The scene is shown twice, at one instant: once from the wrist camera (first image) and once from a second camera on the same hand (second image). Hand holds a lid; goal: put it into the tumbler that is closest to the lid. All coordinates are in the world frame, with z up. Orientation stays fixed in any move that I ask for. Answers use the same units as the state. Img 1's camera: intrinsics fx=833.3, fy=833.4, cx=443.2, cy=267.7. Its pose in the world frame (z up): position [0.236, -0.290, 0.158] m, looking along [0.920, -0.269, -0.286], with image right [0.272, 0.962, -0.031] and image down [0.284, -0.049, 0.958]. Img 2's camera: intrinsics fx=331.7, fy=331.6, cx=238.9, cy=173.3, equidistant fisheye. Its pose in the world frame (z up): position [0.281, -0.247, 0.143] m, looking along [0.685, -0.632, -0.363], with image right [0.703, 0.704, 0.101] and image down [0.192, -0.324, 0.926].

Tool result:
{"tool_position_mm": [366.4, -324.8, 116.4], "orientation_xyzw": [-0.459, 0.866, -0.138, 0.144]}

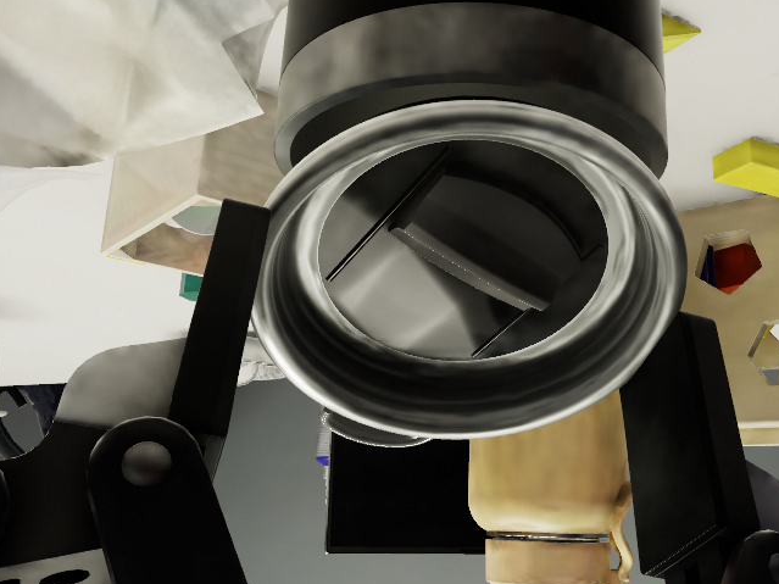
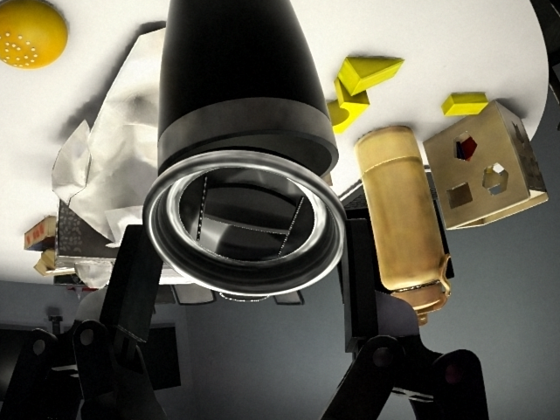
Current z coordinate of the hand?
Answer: 116.4
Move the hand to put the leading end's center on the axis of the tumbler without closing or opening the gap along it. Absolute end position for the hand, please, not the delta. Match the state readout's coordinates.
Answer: [371.8, -325.6, 116.4]
